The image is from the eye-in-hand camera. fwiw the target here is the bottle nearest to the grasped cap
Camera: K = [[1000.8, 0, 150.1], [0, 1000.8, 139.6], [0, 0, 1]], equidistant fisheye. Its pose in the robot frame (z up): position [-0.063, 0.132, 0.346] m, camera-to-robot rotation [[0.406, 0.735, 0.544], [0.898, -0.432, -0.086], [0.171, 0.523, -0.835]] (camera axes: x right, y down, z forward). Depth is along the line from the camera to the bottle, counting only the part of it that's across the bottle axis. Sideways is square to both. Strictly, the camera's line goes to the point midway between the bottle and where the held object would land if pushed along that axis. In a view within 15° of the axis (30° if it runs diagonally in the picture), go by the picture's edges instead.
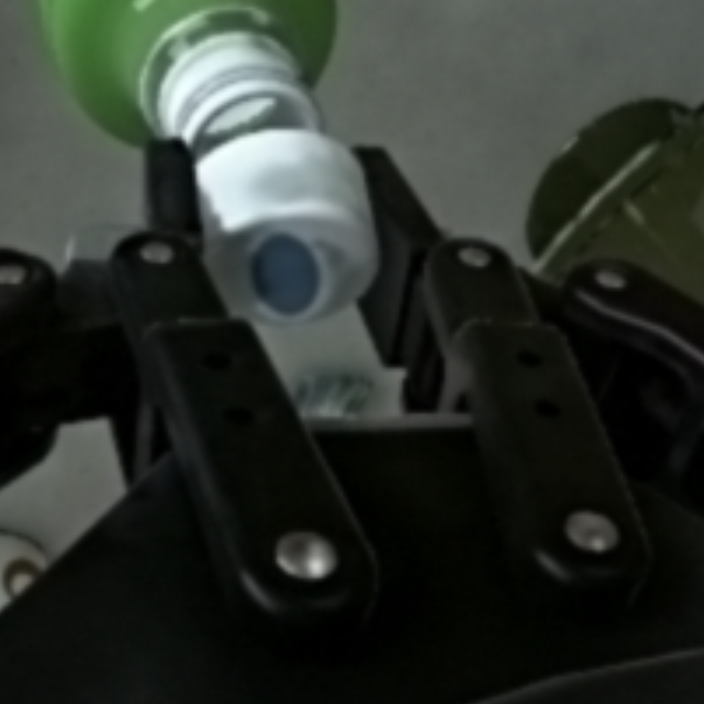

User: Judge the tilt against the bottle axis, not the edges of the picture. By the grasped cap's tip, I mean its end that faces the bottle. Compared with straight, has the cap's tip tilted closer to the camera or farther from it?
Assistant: Closer to the camera.
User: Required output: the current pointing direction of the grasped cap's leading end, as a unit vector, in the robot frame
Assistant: [-0.13, 0.21, -0.97]
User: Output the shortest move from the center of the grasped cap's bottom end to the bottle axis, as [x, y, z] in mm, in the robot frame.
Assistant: [2.0, 0.6, 0.0]
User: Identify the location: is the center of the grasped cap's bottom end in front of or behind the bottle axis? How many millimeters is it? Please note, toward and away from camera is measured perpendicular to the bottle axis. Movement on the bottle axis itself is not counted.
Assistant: In front, 2.0 mm
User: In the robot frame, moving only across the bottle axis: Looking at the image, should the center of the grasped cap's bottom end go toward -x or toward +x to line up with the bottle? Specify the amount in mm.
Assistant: +x, 2.0 mm
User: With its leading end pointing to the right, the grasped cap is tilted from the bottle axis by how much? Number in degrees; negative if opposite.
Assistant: +12
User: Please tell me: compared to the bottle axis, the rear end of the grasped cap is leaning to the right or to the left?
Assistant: Left
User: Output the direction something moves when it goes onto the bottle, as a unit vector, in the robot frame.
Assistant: [0.00, 0.00, -1.00]
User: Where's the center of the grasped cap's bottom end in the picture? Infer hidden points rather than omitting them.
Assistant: [273, 195]
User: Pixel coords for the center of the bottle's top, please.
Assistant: [257, 153]
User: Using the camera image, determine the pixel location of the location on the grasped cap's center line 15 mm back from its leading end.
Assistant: [284, 266]
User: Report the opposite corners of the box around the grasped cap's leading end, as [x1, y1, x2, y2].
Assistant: [183, 128, 363, 253]
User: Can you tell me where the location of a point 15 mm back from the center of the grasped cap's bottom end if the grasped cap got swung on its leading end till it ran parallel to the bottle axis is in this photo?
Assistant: [300, 251]
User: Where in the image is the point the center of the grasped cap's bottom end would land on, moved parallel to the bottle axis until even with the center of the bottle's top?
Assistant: [250, 146]
